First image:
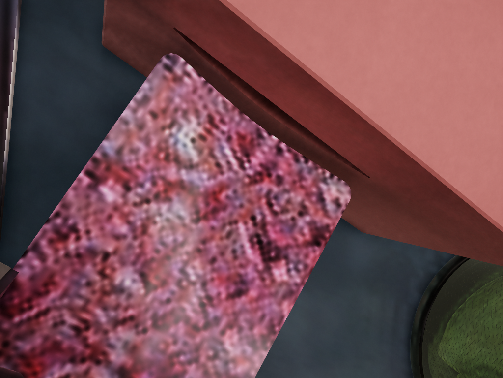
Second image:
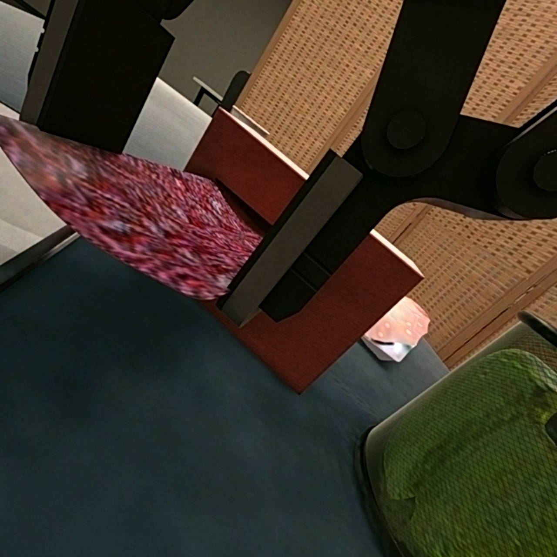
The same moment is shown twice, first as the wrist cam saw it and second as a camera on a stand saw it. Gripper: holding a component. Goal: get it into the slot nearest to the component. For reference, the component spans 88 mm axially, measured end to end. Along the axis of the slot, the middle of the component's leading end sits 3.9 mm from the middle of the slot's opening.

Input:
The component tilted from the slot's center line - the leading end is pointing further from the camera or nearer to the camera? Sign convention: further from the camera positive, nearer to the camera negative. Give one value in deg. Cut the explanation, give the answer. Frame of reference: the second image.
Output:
3
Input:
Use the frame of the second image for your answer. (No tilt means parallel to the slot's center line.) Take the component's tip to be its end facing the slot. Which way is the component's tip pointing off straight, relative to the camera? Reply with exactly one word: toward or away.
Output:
away
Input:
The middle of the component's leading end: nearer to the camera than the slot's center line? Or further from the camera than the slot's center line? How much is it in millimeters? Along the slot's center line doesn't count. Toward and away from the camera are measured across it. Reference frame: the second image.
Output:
further, 0.2 mm
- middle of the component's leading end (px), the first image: (264, 124)
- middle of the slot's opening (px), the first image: (273, 110)
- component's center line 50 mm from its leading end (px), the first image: (148, 312)
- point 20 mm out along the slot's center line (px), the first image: (228, 180)
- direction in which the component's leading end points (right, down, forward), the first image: [0.50, -0.84, 0.21]
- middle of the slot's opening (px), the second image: (256, 223)
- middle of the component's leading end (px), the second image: (252, 224)
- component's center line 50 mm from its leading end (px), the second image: (193, 220)
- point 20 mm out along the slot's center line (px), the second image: (237, 225)
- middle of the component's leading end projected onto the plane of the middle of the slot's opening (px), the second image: (256, 224)
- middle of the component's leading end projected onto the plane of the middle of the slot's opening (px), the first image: (272, 110)
